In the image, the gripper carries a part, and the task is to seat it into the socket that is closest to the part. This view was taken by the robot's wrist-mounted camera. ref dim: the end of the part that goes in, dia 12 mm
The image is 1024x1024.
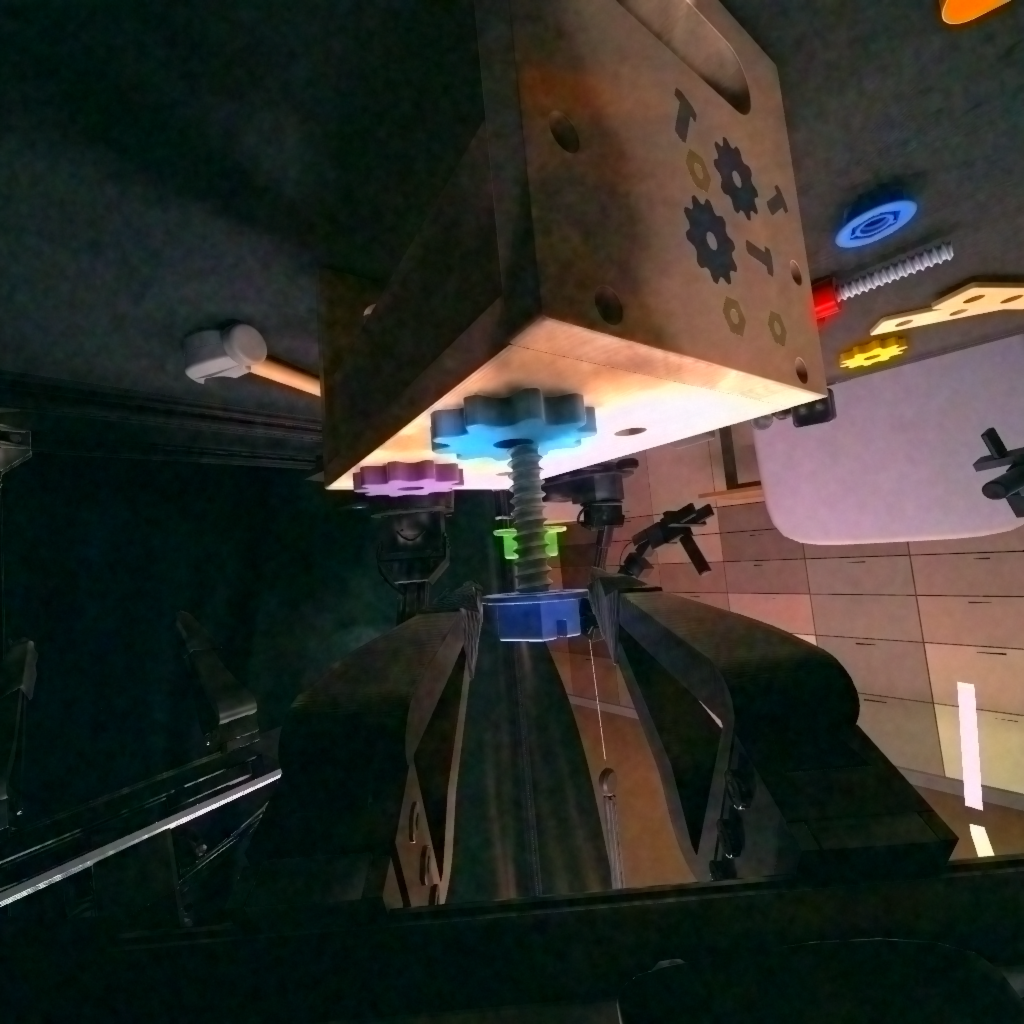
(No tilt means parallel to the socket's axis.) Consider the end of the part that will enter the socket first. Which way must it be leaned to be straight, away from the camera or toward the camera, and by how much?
Toward the camera, 4.0°
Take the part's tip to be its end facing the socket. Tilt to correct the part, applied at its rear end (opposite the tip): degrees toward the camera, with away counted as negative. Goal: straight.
-4.0°
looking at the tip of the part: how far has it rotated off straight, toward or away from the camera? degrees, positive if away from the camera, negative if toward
+4.0°
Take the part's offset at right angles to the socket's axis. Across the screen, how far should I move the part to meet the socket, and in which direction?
2.9 mm to the left
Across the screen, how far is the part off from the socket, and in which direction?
2.9 mm to the right
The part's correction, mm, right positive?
-2.9 mm
